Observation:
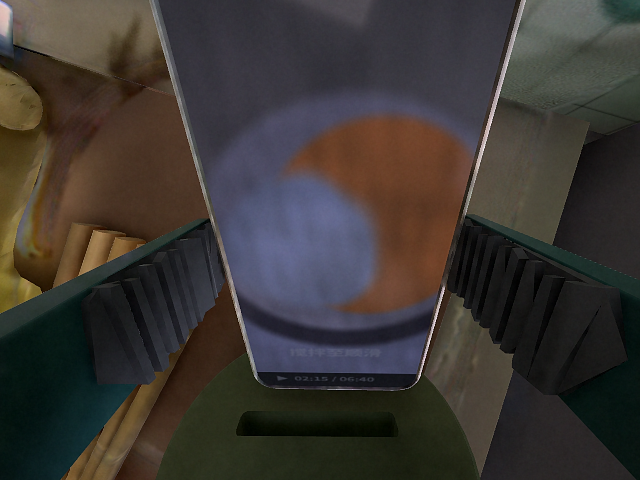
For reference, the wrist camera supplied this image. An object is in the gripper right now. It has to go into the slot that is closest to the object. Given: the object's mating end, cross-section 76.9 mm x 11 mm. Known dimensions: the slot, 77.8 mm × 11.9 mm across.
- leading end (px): [335, 380]
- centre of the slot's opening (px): [316, 423]
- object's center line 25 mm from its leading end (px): [335, 347]
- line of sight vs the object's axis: 31 deg
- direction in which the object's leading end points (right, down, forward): [0.03, 0.88, 0.48]
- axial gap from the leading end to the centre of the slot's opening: 19 mm
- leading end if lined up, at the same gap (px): [315, 394]
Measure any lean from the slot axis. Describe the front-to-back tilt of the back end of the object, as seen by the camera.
Leaning toward the camera
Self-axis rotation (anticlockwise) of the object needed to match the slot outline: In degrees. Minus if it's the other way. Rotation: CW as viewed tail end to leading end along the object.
1
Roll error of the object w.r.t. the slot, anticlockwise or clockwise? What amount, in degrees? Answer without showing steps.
1 deg clockwise
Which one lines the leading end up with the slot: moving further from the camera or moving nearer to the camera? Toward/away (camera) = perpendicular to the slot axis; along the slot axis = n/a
nearer
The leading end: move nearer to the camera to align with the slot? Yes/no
yes
